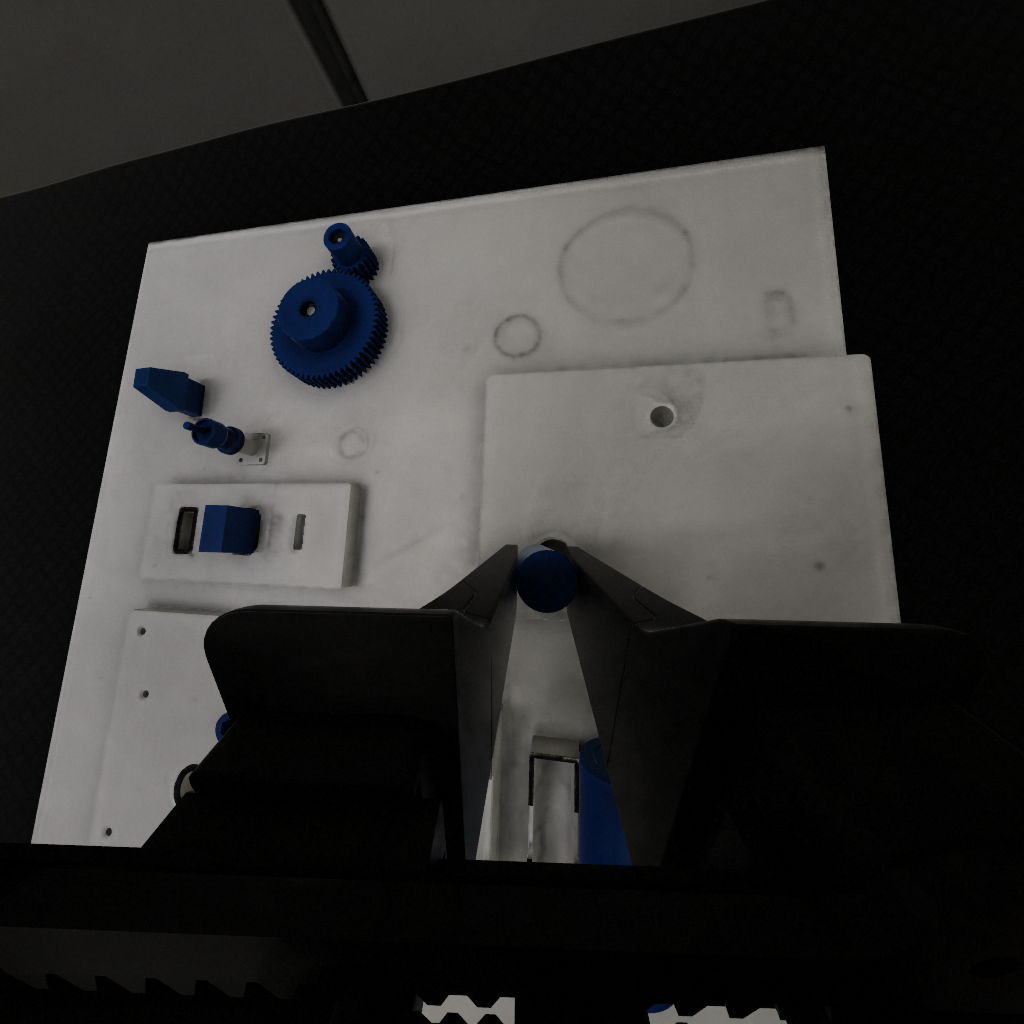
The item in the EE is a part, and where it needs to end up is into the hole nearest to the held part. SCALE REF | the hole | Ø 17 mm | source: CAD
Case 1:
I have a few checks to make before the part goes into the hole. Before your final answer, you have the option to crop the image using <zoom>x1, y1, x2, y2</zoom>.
<zoom>450, 500, 590, 640</zoom>
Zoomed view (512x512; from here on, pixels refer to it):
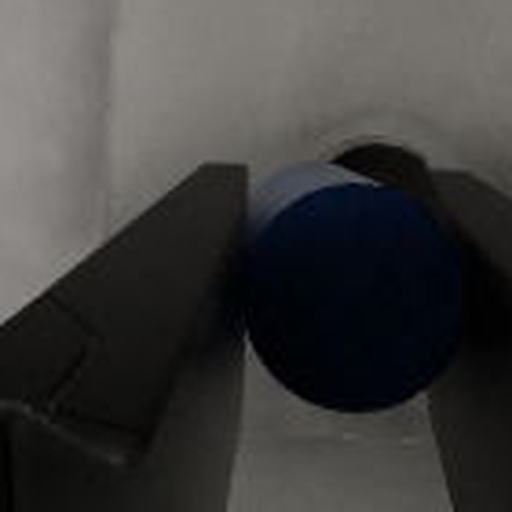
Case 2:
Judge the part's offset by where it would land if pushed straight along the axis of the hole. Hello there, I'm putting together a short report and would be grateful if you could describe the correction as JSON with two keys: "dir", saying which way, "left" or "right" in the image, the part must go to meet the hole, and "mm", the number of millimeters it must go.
{"dir": "right", "mm": 6}
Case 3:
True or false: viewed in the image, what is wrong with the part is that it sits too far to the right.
False
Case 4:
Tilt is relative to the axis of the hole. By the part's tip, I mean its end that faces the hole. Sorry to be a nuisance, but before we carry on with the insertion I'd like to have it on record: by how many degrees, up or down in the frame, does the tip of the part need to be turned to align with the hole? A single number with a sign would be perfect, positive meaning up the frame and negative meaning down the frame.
-4°
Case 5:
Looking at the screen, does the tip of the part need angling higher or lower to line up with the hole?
Lower
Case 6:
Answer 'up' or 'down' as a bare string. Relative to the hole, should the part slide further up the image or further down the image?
up
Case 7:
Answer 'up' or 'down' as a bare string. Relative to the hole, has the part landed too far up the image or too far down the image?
down
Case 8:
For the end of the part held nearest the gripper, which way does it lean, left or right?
right
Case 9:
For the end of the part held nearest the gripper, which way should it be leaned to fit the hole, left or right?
left
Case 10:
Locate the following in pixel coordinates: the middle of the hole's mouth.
(372, 214)
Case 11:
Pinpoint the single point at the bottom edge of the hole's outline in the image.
(374, 294)
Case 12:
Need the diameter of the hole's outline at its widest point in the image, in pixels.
158
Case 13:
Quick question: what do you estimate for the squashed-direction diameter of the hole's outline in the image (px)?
153
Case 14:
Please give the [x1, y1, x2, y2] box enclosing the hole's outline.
[296, 137, 451, 293]
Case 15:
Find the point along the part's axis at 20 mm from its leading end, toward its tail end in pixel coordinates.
(326, 254)
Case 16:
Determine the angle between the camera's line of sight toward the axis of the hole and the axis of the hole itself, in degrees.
2
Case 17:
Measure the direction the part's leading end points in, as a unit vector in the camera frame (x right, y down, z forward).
[0.01, 0.06, 1.00]
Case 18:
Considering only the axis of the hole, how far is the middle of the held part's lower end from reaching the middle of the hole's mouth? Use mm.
Can't tell exactly when looking along the axis: roughly 0 to 6 mm. A look from the side would settle it.
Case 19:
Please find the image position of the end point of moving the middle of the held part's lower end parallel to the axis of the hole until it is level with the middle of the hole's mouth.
(316, 234)
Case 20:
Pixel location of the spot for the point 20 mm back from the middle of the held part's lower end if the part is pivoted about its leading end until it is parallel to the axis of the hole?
(295, 238)
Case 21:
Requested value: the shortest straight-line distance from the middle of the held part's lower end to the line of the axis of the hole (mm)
7
